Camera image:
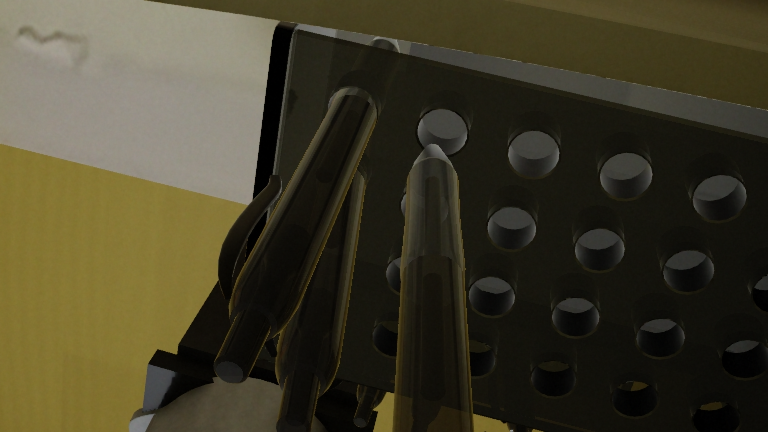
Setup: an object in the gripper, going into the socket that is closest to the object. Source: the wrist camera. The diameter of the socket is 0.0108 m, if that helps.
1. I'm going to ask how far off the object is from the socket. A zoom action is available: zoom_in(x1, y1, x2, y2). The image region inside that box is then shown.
zoom_in(350, 60, 500, 210)
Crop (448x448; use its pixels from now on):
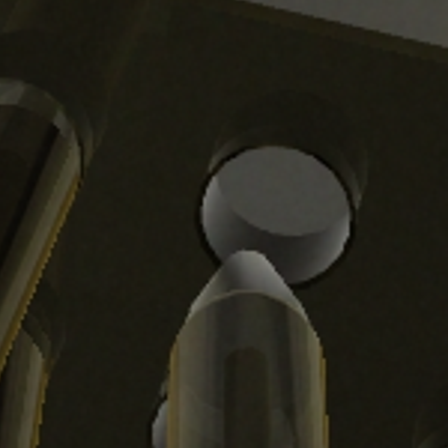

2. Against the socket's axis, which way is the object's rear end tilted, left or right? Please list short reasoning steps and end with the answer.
Leading end at [246, 268]
20 mm back along its center line: [246, 386]
If it were straight, that would be at [214, 383]
The difference has a component of 31.9 px right
At about 14.88 px/mm, that's 31.9 / 14.88 = 2.1 mm
Its rear end leans asin(2.1 / 20) = 6° that way, so its leading end points left
=> Right

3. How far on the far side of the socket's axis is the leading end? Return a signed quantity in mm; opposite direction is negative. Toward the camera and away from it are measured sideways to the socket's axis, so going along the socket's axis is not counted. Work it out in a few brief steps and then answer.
Leading end at [246, 268], socket at [275, 218]
Gap along the axis ≈ 0.8 mm
Pushed straight in, it lands at [247, 264]
Its miss has a component of 51.8 px farther from the camera
Scale that way ≈ 12.54 px/mm
Offset = 51.8 / 12.54 = 4.1 mm
=> +4.1
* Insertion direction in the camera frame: [0.16, -0.45, 0.88]
